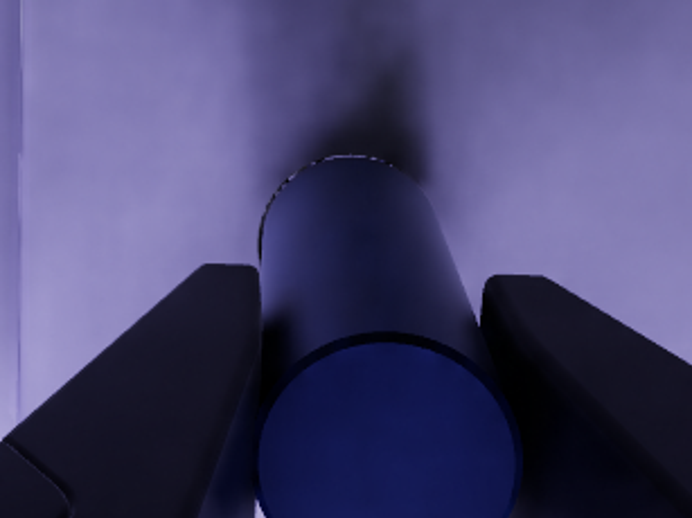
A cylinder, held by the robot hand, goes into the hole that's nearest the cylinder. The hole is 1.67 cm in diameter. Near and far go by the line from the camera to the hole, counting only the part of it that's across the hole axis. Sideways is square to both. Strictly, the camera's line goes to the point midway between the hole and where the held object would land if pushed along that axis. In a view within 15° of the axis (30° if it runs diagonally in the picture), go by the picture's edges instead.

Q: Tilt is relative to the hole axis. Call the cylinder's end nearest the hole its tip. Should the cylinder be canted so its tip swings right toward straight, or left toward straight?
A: Left
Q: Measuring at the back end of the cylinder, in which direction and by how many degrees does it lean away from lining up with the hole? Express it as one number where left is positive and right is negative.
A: +6°
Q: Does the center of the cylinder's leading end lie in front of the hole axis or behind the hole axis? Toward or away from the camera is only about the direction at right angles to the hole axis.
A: in front
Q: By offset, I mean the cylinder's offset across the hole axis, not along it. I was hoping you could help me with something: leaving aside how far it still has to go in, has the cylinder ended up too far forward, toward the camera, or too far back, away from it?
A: forward
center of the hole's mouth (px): (347, 243)
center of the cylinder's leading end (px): (350, 241)
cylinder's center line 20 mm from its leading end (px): (362, 309)
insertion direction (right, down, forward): [-0.05, -0.15, 0.99]
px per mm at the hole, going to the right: 10.6
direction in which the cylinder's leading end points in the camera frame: [0.07, -0.16, 0.99]
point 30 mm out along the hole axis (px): (412, 348)
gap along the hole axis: 5 mm
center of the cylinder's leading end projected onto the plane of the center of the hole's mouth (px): (342, 227)
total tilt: 7°
